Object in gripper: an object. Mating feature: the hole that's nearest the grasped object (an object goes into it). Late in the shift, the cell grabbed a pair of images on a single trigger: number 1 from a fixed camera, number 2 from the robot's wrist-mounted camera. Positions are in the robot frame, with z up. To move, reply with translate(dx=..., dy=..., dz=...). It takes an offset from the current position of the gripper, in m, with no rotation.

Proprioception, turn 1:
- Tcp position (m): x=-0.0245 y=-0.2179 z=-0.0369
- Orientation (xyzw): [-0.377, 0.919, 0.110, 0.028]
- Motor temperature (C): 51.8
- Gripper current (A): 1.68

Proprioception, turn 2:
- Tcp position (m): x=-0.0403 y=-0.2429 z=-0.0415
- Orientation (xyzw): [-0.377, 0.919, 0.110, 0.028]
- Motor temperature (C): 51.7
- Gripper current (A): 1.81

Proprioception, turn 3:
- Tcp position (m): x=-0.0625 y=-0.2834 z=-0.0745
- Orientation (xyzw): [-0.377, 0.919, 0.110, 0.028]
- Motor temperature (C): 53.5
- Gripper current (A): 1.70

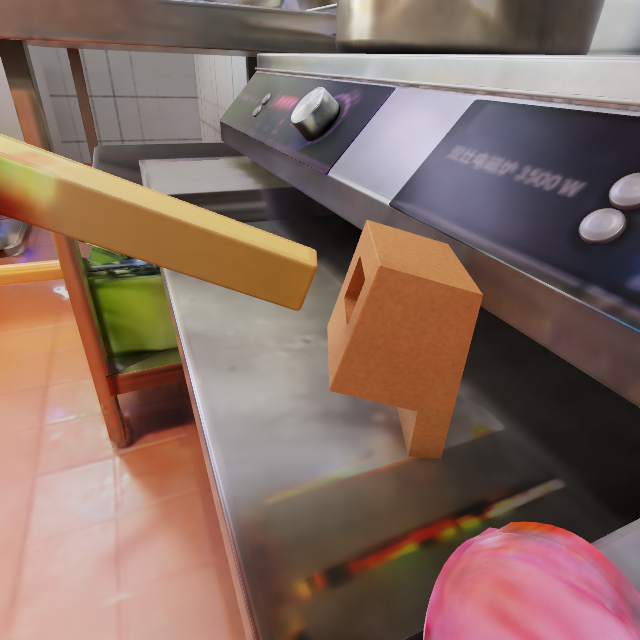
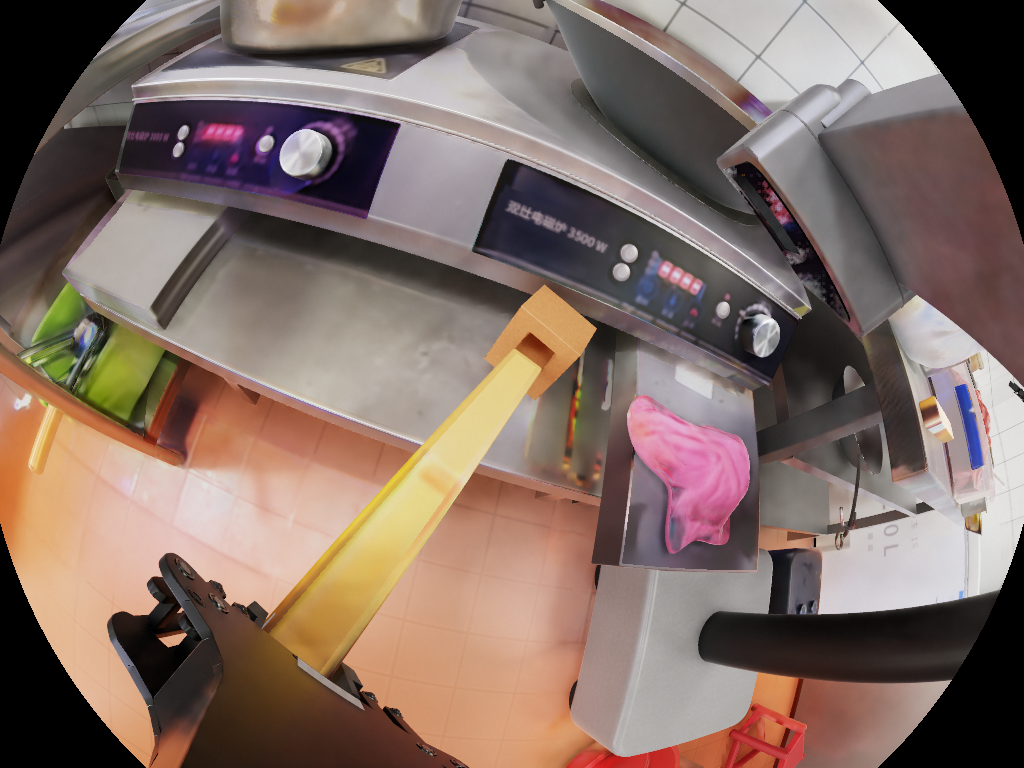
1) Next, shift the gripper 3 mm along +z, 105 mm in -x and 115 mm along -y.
translate(dx=-0.1050, dy=-0.1150, dz=0.0030)
